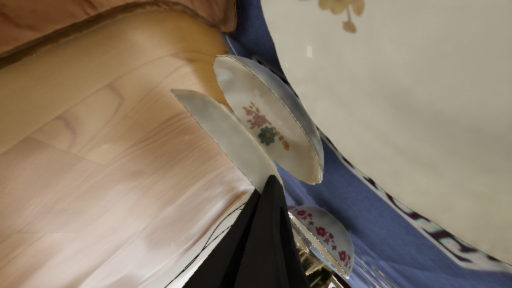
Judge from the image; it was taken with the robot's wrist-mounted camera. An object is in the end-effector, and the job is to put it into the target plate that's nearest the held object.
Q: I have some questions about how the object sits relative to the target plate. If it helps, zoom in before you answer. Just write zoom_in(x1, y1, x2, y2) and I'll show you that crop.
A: zoom_in(190, 30, 400, 240)
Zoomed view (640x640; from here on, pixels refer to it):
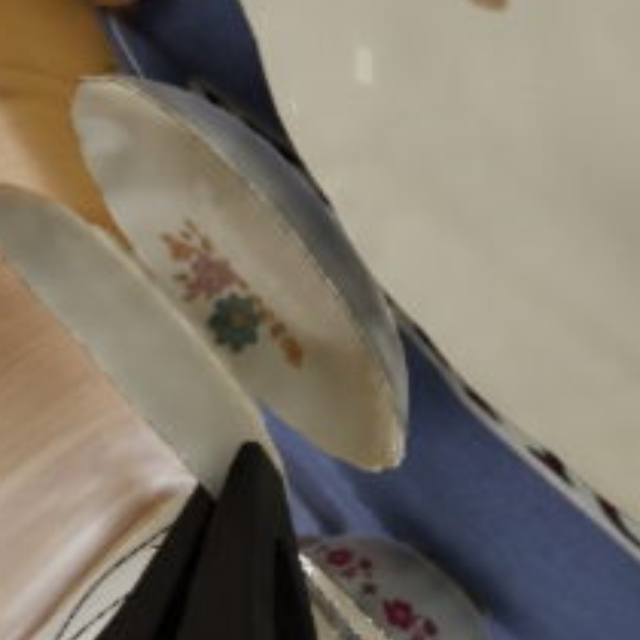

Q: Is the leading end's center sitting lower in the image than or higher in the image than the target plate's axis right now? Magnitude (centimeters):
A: 0.0 cm

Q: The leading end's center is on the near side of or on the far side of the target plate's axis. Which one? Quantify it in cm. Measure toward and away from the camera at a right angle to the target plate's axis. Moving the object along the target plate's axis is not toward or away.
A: Can't tell exactly from this view: somewhere between 0.5 cm to the near side and 0.8 cm to the far side. I'd look again from closer, or from another side.

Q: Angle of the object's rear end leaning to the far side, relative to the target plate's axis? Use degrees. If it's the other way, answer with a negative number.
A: 2

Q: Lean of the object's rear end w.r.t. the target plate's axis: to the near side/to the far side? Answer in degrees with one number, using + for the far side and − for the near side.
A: 2

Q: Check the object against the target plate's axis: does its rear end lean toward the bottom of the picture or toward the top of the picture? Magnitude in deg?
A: down, 1 deg

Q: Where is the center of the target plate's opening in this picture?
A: (221, 292)

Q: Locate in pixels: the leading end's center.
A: (176, 327)

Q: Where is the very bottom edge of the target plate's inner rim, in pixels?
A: (360, 463)

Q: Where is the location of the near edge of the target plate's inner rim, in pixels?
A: (290, 236)

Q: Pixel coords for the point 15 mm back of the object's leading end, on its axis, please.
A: (128, 368)

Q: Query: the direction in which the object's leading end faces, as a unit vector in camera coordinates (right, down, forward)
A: [0.75, -0.65, 0.14]

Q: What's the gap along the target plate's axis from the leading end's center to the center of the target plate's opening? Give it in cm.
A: 1.4 cm

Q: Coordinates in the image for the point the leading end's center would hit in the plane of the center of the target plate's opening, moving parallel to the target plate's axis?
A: (219, 291)
